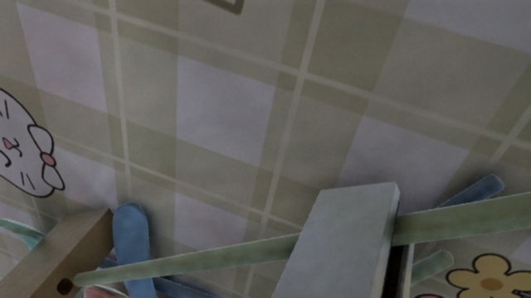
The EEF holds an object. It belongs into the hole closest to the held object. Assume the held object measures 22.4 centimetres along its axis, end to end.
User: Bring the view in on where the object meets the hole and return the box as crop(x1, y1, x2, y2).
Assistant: crop(40, 198, 140, 298)
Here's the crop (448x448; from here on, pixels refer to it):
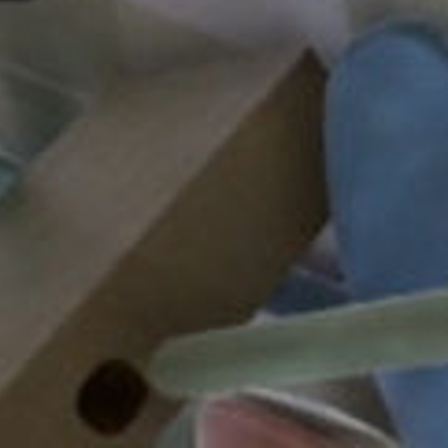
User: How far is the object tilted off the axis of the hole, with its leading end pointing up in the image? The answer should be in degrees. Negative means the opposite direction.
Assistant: -4
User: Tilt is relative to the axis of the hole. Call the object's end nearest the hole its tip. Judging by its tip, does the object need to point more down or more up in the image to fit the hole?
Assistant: up
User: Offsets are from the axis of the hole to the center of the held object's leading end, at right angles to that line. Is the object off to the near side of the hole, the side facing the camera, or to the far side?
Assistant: far
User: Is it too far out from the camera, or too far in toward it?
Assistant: Too far out from the camera, 2.0 mm.
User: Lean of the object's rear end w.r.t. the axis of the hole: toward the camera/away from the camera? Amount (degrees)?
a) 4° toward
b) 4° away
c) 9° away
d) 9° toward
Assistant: b
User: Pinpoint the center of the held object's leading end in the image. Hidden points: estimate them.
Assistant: (166, 369)
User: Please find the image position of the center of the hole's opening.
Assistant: (112, 397)
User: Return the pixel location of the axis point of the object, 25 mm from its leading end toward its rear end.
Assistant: (350, 340)
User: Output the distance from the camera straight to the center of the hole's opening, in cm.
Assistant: 19.5 cm
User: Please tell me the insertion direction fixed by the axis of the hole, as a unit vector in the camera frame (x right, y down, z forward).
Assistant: [-0.84, 0.20, 0.51]
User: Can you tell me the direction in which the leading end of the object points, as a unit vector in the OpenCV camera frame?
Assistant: [-0.86, 0.25, 0.44]
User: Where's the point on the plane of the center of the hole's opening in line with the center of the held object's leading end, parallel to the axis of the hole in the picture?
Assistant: (134, 370)
